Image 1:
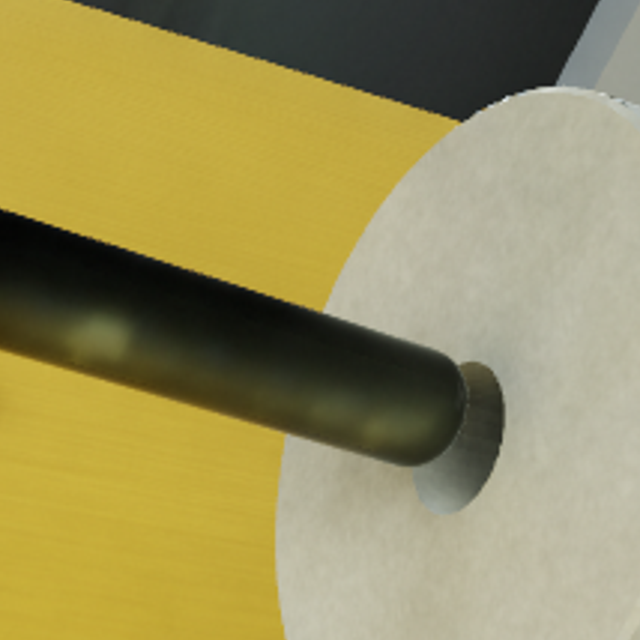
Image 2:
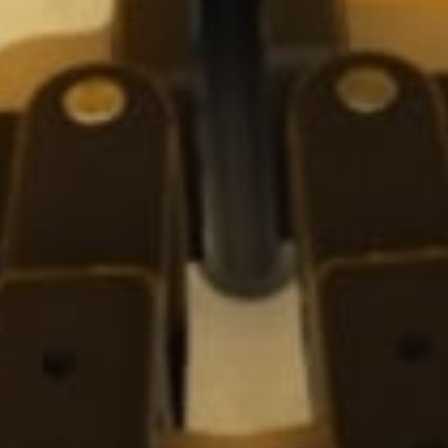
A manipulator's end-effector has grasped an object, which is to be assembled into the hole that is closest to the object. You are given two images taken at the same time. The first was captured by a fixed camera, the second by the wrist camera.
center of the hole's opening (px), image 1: [456, 438]
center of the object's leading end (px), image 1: [443, 416]
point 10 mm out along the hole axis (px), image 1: [354, 414]
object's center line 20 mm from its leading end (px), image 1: [242, 354]
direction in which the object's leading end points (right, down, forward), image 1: [0.88, 0.20, 0.43]
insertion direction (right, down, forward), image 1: [0.91, 0.16, 0.38]
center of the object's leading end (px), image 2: [249, 253]
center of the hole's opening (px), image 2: [249, 252]
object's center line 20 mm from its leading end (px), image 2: [242, 157]
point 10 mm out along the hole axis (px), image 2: [247, 201]
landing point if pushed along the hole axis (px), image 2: [249, 264]
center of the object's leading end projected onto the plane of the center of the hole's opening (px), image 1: [465, 421]
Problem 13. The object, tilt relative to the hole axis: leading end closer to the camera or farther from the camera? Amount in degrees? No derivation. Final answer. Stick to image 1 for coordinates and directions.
2.8 degrees farther
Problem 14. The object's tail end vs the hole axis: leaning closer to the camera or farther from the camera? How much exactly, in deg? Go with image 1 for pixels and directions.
2.8 degrees closer
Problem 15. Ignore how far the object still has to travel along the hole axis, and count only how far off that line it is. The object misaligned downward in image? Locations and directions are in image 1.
No
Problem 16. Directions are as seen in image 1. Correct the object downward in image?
Yes
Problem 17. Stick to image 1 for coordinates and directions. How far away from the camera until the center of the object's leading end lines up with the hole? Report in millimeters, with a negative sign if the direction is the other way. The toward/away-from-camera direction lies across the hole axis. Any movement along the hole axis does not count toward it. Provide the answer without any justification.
0.7
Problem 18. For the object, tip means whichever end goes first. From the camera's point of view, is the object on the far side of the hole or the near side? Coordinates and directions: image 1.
The near side
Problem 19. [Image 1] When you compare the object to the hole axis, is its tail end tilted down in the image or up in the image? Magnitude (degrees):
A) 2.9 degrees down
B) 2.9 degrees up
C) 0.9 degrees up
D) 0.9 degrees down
B
